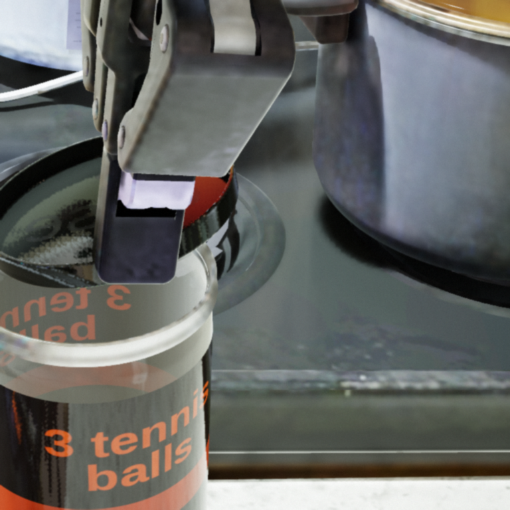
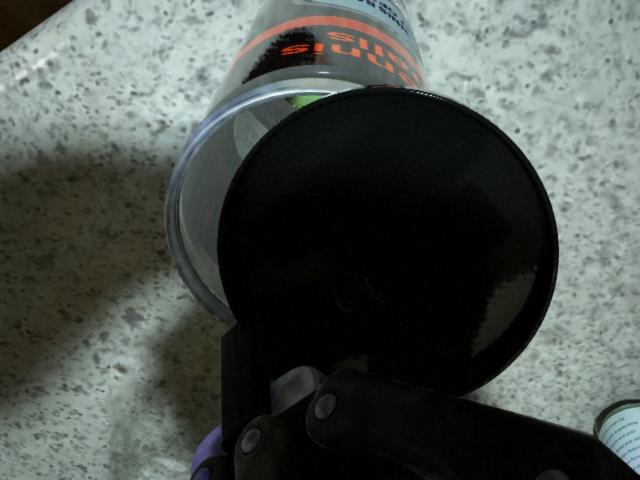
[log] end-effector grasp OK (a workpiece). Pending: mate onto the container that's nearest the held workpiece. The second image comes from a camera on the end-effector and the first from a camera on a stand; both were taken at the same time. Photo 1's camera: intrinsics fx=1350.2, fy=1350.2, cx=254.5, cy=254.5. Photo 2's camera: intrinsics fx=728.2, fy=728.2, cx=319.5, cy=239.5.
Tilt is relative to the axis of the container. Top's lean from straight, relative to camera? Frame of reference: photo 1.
2.0° away from the camera.
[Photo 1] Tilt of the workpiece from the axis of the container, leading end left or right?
right
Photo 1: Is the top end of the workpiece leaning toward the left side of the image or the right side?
Left side
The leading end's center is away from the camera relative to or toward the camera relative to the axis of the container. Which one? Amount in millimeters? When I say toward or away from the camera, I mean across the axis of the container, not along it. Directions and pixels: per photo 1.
away, 14.9 mm
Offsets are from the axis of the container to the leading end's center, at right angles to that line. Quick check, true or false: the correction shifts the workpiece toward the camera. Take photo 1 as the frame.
True
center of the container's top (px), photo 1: (88, 268)
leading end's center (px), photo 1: (114, 214)
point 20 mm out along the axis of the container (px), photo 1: (86, 210)
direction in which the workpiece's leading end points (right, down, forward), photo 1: [0.20, 0.82, 0.53]
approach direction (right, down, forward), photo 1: [-0.05, 0.83, 0.55]
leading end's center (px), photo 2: (384, 249)
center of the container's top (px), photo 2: (314, 236)
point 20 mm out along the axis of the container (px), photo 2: (310, 280)
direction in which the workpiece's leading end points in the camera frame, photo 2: [0.14, -0.29, 0.95]
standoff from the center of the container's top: 9.1 mm
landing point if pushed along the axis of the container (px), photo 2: (382, 231)
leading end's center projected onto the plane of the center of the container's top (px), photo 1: (114, 240)
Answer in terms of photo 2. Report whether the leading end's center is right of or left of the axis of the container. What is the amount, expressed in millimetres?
right, 16.9 mm
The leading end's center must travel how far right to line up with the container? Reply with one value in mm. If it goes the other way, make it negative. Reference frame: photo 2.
-16.9
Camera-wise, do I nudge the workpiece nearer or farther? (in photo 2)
farther
